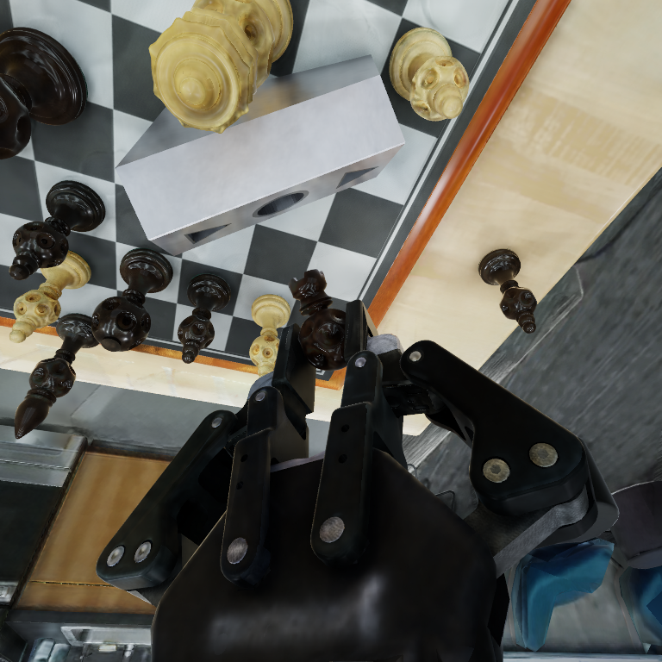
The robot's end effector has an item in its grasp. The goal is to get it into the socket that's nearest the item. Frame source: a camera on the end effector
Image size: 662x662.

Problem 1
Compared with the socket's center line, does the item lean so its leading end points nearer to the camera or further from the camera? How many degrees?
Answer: Further, 15 degrees

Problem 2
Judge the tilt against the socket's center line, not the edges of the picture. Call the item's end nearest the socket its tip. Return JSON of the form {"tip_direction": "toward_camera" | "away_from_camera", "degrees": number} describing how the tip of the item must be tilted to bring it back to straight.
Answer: {"tip_direction": "toward_camera", "degrees": 15}

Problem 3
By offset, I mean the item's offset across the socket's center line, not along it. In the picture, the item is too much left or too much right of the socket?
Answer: Too much left

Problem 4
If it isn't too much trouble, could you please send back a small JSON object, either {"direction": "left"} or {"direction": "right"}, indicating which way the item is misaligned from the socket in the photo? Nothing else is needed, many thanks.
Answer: {"direction": "left"}

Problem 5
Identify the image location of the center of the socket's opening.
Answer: (280, 204)

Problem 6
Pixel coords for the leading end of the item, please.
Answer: (304, 276)

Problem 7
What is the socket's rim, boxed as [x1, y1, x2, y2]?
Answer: [257, 192, 303, 215]

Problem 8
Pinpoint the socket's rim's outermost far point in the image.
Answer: (282, 209)

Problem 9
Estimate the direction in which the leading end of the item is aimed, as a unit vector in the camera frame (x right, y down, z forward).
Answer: [-0.37, -0.92, 0.15]

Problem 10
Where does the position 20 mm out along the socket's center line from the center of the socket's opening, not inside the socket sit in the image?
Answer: (298, 247)

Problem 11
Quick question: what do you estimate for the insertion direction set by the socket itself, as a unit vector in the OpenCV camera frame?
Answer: [-0.39, -0.92, -0.11]

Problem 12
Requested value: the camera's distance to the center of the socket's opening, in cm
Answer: 18.8 cm

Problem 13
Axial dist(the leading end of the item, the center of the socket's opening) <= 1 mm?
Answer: No

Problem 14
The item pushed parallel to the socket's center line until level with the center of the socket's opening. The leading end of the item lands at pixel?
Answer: (274, 205)

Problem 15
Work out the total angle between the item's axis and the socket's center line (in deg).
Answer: 15 degrees
